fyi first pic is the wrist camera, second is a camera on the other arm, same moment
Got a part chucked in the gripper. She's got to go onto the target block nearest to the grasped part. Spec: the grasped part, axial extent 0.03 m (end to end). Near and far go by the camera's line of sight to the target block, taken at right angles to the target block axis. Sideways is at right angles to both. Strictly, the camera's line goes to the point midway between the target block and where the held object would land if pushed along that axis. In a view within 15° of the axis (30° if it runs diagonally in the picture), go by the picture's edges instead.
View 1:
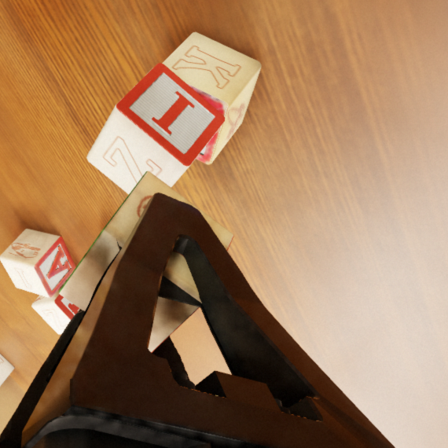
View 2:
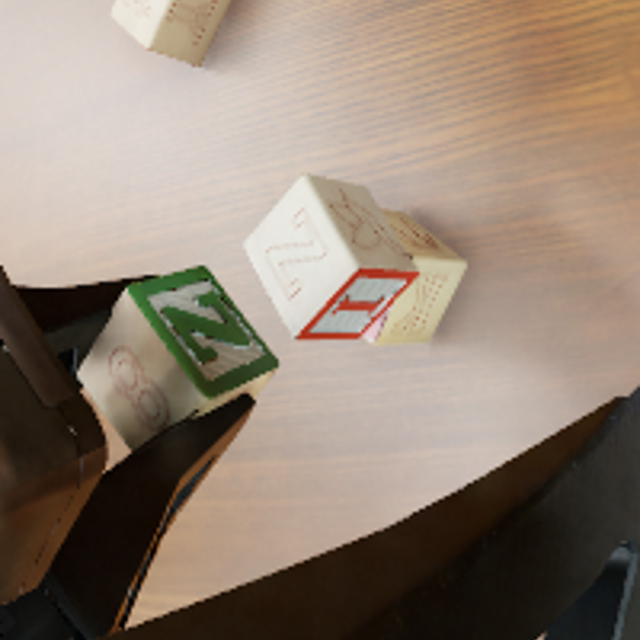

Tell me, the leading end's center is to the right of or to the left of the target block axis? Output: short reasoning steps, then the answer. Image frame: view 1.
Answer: Leading end at (166, 232), target block at (133, 163)
Gap along the axis ≈ 23.4 mm
Pushed straight on, it lands at (201, 184)
Its miss has a component of 66.6 px to the right
Scale that way ≈ 3.1 px/mm
Offset = 66.6 / 3.1 = 21.5 mm
=> Right
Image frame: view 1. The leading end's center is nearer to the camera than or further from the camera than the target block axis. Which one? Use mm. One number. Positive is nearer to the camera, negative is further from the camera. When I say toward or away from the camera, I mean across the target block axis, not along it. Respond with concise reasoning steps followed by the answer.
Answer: View 1: leading end at (166, 232), target block at (133, 163)
View 2: leading end at (214, 353), target block at (296, 256)
Let g be the gap along the axis, d the offset away from view 1's camera, and s the offset to the right in view 1
s ≈ 21.5 mm
In view 1 it looks 8.5 mm out along the axis: 0.77 g + 0.64 d - 0.05 s = 8.5
In view 2 it looks 24.5 mm across the axis (down is positive): -0.74 d + 0.68 s = 24.5
Solving: g = 23.5 mm, d = -13.4 mm
=> +13.4
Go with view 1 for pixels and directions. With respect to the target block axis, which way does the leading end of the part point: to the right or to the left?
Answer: Left
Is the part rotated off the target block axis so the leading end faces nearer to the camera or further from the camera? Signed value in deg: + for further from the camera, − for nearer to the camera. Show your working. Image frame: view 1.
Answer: Leading end at (166, 232)
10 mm back along its center line: (154, 252)
If it were straight, that would be at (149, 255)
The difference has a component of 4.7 px nearer to the camera
At about 1.98 px/mm, that's 4.7 / 1.98 = 2.4 mm
Its rear end leans asin(2.4 / 10) = 14° that way, so its leading end points further from the camera
=> +14
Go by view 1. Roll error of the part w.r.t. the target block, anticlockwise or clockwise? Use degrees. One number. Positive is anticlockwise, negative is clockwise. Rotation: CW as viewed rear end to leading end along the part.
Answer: +2
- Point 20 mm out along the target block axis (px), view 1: (100, 200)
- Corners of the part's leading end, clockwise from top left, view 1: (148, 167), (236, 232), (181, 288), (102, 232)
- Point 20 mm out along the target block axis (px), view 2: (245, 251)
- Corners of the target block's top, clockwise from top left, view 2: (302, 171), (359, 268), (293, 342), (239, 245)
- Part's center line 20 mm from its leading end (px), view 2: (164, 374)
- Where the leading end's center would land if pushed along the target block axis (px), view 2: (275, 351)
